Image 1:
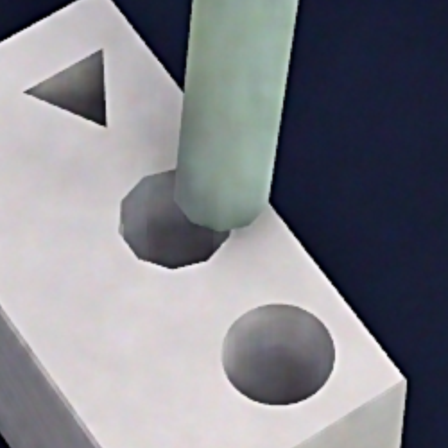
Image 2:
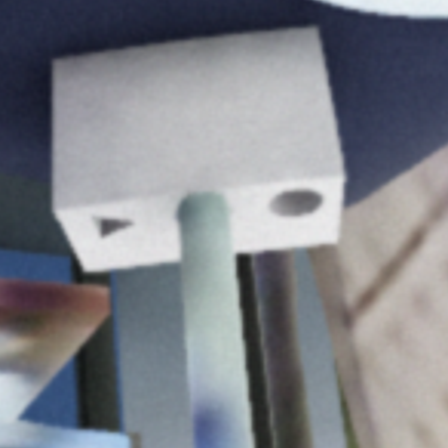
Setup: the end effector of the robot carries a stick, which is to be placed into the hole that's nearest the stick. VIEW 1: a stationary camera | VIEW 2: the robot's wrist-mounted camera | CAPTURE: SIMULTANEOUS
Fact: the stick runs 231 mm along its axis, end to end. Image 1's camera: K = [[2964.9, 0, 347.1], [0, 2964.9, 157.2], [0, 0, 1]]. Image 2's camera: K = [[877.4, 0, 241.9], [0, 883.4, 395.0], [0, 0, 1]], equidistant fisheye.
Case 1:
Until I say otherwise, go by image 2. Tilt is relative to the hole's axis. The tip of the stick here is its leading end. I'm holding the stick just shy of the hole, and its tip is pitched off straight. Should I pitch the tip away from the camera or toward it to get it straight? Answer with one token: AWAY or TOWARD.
TOWARD
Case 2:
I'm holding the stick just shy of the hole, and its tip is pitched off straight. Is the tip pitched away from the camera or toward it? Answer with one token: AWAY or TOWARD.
AWAY
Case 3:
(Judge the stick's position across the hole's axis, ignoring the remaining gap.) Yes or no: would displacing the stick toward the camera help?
No
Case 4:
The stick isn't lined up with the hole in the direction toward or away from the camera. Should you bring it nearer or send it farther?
Farther
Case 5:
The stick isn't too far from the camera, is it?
No, it isn't.
